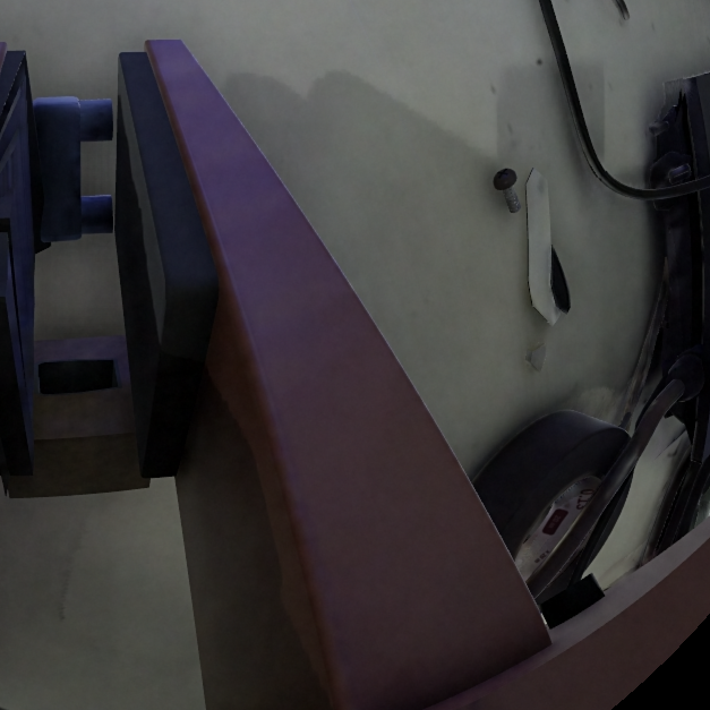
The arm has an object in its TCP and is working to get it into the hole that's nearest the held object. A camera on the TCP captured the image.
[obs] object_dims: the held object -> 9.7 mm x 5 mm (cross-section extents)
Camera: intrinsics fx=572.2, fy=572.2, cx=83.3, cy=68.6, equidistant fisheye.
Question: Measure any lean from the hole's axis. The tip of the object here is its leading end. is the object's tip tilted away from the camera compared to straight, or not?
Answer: no

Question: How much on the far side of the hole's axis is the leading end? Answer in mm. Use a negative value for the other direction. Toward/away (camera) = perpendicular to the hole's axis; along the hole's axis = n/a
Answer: 8

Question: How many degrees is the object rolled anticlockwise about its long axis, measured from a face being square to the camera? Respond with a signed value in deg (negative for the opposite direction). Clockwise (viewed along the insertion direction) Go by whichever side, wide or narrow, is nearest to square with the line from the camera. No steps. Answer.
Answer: 3

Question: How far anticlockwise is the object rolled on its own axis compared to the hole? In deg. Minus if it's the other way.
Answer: -2

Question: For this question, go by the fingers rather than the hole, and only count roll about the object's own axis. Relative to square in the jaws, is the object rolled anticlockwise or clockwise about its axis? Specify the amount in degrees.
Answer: Anticlockwise, 3°

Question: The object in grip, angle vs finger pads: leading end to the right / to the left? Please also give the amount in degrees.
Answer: 0°

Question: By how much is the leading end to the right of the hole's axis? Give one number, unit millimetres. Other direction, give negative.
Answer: 0
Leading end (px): (74, 236)
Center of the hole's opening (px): (76, 376)
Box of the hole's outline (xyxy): [36, 357, 119, 394]
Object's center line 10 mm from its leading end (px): (72, 164)
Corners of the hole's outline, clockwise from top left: (36, 362), (113, 357), (119, 389), (38, 394)
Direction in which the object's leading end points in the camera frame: [0.02, 0.98, 0.20]
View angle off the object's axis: 62°
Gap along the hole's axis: 18 mm
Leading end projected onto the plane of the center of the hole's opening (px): (74, 334)
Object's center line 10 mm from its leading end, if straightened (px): (74, 168)
